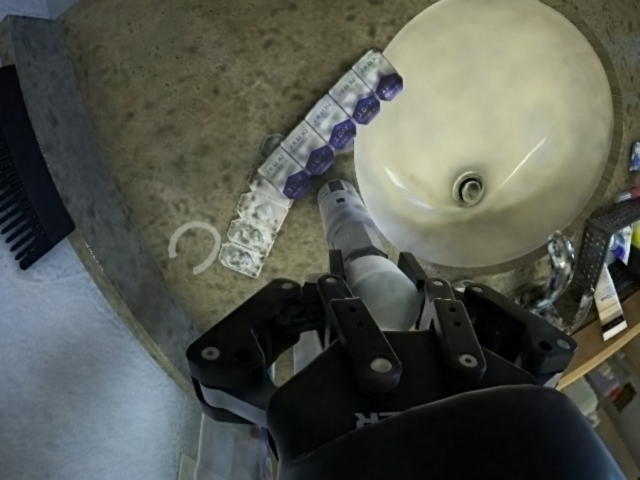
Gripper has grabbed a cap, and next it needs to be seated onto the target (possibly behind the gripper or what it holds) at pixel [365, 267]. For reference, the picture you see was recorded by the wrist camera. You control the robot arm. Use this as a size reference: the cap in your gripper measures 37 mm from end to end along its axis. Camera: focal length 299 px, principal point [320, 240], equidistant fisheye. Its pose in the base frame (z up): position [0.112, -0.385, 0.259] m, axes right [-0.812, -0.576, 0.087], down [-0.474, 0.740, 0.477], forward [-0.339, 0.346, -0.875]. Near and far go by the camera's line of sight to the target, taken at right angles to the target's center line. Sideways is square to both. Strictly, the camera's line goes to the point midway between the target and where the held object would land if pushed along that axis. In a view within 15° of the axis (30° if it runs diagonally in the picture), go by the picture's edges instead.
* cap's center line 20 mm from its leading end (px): [376, 296]
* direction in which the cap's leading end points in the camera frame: [0.01, -0.14, 0.99]
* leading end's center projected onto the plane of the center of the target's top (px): [365, 271]
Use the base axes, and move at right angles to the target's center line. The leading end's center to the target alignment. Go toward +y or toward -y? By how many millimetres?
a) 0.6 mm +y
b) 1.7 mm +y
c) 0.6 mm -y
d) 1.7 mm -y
d
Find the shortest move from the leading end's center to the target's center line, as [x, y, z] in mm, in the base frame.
[1.6, -1.7, 0.0]
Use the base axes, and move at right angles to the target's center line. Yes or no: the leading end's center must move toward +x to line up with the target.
yes
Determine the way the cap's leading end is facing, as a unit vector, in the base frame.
[-0.28, 0.23, -0.93]
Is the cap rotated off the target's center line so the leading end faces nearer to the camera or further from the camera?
further
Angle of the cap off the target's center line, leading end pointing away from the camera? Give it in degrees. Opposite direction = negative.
21.2
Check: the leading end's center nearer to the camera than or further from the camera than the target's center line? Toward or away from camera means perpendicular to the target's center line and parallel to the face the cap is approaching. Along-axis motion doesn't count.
further
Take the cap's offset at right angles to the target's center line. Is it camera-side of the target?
No.
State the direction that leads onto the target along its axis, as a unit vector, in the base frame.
[0.00, 0.00, -1.00]
